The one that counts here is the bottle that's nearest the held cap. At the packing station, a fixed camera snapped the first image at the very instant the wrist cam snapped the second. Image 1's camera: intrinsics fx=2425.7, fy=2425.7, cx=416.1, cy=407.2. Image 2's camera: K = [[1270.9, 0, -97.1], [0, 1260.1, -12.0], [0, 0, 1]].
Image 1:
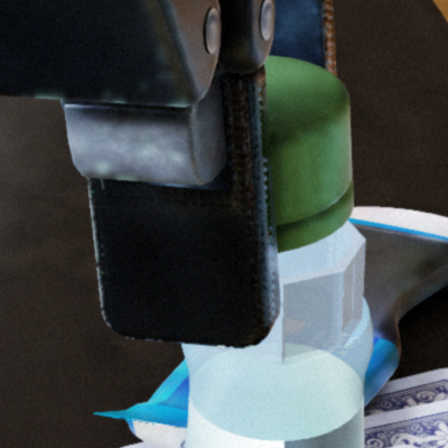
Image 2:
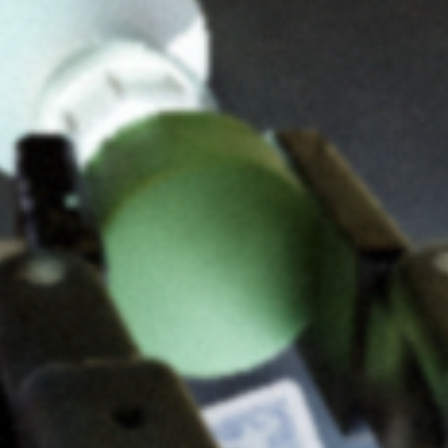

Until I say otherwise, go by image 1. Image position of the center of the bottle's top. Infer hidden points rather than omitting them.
[280, 239]
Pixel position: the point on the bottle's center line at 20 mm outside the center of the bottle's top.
[283, 103]
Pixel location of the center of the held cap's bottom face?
[248, 207]
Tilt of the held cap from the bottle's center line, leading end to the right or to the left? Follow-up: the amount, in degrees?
4 degrees right
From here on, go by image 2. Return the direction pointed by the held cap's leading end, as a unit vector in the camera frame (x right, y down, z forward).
[0.02, -0.25, 0.97]
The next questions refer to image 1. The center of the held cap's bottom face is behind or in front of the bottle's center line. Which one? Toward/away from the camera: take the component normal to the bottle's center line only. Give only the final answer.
in front
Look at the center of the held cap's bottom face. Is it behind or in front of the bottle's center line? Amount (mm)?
2 mm in front
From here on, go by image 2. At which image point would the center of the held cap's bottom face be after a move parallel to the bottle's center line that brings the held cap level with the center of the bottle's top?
[170, 197]
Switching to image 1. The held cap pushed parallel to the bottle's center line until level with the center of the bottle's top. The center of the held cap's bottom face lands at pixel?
[247, 244]
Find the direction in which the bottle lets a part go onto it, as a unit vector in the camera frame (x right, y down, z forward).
[-0.05, 0.82, 0.57]
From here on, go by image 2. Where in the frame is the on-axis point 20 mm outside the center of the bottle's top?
[188, 225]
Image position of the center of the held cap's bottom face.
[180, 212]
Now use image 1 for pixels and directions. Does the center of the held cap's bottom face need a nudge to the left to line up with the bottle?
no
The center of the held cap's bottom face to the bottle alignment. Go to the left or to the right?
right
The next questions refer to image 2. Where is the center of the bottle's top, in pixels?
[150, 170]
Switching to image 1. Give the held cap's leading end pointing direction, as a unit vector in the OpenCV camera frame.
[0.02, 0.85, 0.52]
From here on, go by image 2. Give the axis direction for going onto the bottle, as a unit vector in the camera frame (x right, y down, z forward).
[-0.02, -0.17, 0.99]
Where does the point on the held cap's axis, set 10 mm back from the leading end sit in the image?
[197, 248]
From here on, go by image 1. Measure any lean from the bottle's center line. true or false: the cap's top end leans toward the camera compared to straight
false
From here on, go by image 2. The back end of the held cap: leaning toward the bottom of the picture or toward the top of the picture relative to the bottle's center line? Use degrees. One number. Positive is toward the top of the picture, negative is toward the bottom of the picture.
-5
